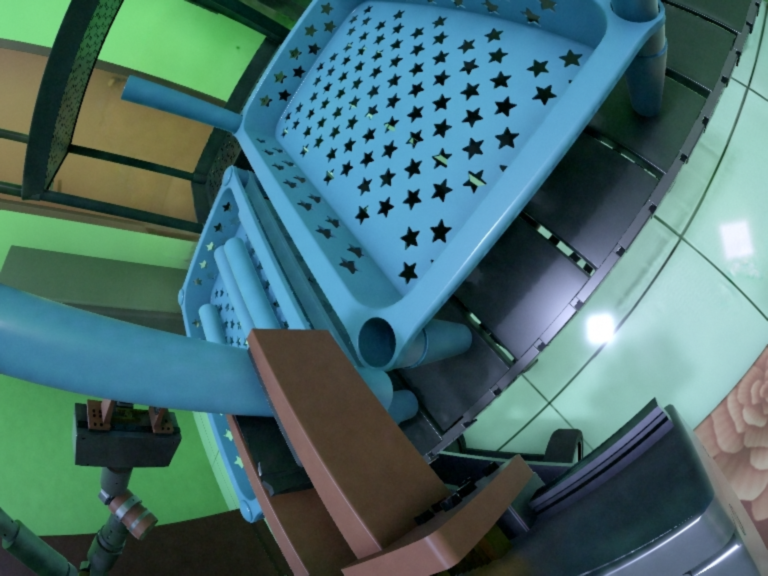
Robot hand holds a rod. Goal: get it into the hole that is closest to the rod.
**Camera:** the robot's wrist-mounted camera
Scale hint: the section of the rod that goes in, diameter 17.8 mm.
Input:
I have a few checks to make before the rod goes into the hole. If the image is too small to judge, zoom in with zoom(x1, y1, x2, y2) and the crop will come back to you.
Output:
zoom(220, 290, 460, 530)
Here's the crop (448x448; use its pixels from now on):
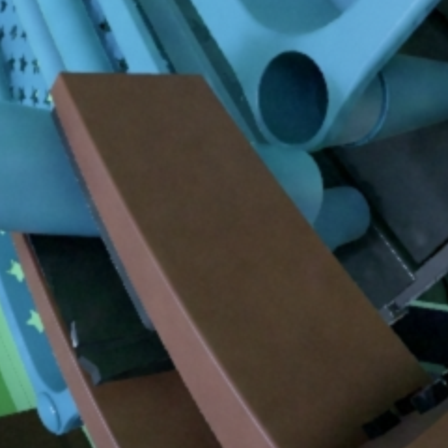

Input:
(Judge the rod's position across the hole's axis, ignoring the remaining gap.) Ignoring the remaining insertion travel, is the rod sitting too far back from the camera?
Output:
No.

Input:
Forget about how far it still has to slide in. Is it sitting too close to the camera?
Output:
Yes

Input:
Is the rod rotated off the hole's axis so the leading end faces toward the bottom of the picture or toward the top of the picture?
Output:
Down

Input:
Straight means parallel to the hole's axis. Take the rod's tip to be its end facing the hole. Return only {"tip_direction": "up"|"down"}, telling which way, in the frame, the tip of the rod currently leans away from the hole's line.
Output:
{"tip_direction": "down"}

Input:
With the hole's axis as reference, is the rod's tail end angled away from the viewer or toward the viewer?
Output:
Away

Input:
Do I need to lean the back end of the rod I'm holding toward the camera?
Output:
Yes.

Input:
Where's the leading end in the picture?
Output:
[295, 192]

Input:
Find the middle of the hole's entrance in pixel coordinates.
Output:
[290, 98]

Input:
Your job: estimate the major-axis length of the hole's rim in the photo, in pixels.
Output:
94 px

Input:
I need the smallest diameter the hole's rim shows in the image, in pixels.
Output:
70 px

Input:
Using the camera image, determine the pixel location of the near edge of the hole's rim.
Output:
[327, 91]

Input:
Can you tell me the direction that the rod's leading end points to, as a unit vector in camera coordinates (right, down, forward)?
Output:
[0.74, 0.23, 0.63]

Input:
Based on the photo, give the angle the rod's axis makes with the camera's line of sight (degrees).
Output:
49 deg

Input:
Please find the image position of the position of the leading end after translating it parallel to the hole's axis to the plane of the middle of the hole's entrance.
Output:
[308, 189]

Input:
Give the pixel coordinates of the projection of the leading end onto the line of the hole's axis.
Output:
[278, 98]

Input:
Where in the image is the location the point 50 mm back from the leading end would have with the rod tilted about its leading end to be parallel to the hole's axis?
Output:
[66, 230]
